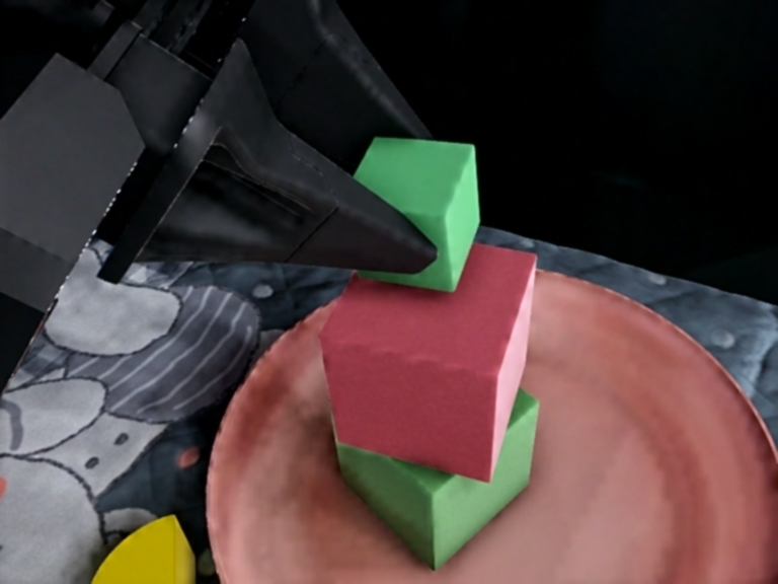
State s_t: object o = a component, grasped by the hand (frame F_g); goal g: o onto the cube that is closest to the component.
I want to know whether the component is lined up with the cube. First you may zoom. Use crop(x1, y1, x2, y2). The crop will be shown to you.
crop(220, 80, 620, 480)
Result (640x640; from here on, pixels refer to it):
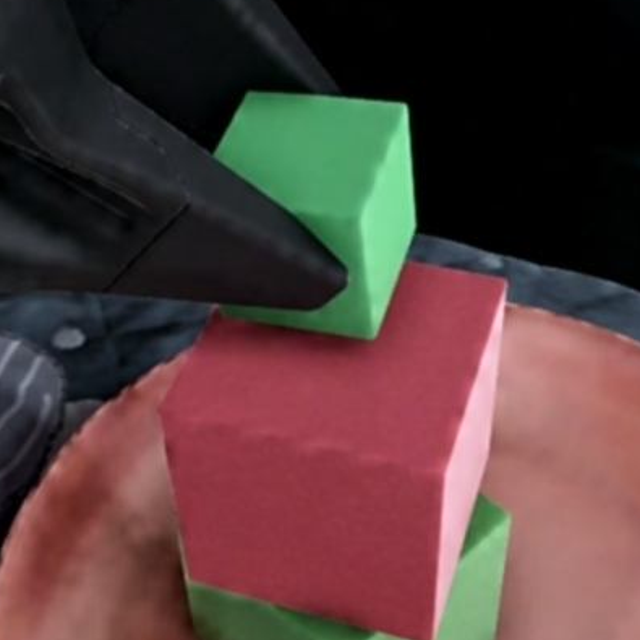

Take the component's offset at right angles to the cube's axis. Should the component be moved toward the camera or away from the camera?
toward the camera

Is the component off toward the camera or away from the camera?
away from the camera

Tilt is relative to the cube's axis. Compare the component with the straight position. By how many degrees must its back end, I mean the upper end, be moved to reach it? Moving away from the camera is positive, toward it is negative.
+6°

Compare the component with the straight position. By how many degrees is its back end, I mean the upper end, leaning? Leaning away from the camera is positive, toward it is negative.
-6°

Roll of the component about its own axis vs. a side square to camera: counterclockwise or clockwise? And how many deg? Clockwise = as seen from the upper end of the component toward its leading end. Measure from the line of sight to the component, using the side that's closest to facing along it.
24° clockwise

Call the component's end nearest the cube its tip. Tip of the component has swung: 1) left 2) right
2

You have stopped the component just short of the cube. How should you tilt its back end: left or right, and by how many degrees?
Right, 5°

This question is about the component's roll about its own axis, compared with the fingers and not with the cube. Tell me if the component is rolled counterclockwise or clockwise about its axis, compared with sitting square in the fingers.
Clockwise

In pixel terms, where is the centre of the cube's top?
[340, 339]

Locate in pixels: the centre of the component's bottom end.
[320, 271]

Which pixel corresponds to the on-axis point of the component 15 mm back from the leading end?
[310, 210]

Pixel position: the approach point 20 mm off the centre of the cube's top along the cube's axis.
[338, 250]

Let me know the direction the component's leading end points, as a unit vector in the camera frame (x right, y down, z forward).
[0.15, 0.65, 0.74]

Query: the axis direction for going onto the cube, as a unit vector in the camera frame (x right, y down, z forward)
[0.06, 0.73, 0.68]

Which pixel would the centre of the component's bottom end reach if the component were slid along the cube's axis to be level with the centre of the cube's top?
[321, 292]

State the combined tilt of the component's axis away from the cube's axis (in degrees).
8

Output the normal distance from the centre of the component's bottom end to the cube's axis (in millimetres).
13
